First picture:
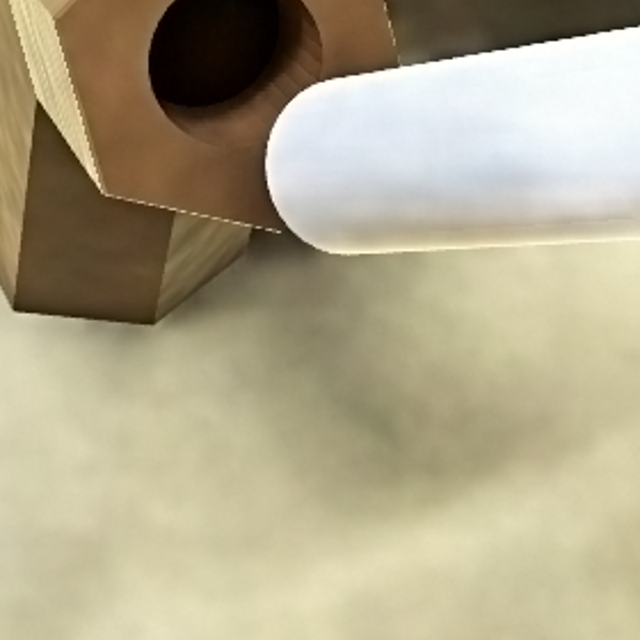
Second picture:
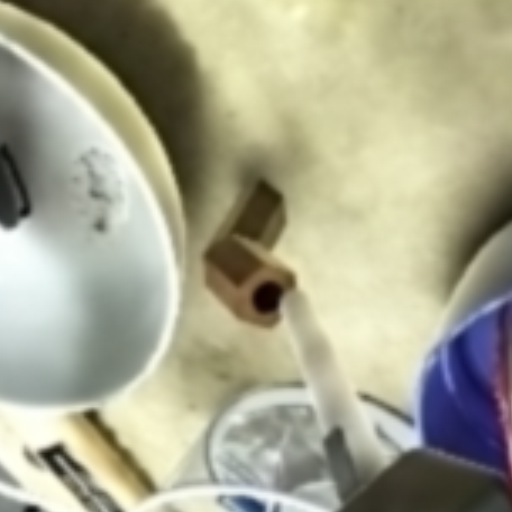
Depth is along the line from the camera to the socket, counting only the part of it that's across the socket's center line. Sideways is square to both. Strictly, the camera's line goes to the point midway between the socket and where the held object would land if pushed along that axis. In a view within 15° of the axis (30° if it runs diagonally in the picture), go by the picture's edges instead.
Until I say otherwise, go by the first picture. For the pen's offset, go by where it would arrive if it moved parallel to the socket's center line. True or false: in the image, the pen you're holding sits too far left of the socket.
False
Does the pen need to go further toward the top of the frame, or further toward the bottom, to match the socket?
Further toward the top
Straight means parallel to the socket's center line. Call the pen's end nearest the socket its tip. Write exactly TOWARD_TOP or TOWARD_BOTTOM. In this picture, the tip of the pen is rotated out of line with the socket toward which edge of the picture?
TOWARD_BOTTOM
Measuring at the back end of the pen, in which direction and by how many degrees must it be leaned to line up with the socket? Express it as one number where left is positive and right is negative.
+13°
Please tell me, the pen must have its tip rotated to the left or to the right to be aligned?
To the right.
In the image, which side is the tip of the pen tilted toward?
Left
